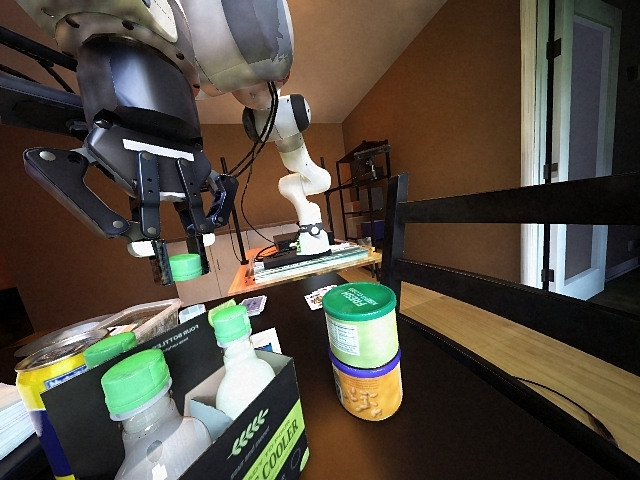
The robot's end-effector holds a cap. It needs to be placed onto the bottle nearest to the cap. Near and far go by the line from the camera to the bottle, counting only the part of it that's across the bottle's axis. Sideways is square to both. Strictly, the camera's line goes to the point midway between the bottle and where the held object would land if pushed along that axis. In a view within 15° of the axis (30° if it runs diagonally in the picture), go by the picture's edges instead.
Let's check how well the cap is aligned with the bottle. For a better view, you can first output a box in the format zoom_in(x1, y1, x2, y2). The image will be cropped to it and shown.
zoom_in(150, 250, 250, 350)
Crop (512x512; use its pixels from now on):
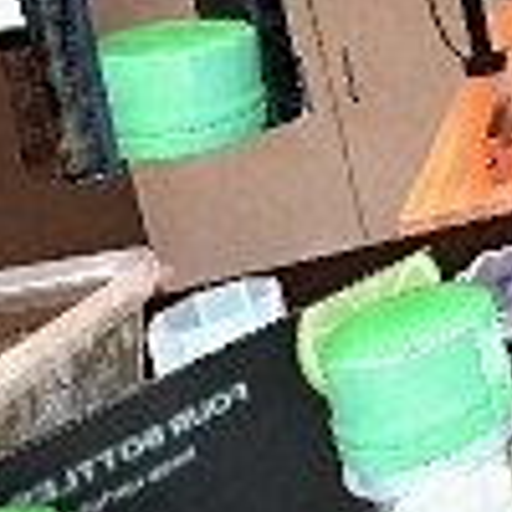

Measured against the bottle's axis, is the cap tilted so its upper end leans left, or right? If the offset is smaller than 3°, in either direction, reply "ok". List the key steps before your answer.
Lower end at (181, 131)
10 mm back along its center line: (175, 76)
If it were straight, that would be at (167, 76)
The difference has a component of 7.6 px right
At about 7.12 px/mm, that's 7.6 / 7.12 = 1.1 mm
Its upper end leans asin(1.1 / 10) = 6° that way, so its lower end points left
Answer: right

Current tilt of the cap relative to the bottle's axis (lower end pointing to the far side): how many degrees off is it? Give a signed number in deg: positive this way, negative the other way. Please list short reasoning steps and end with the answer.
If it were straight, the cap would be seen about 80° from end-on
It's seen about 72° from end-on
Its upper end leans 80 - 72 = 8° to the near side, so its lower end points to the far side
Answer: +8

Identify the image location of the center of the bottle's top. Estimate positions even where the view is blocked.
(214, 305)

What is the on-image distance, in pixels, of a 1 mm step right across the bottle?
6.9

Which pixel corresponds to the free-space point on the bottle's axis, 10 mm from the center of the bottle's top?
(200, 253)

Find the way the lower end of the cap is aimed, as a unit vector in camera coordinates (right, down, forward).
[-0.02, 0.98, 0.18]

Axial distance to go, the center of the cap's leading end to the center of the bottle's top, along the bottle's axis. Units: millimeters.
32.6 mm

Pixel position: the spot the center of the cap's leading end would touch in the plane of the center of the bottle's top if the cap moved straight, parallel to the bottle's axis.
(225, 303)

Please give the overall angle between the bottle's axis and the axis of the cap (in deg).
10°
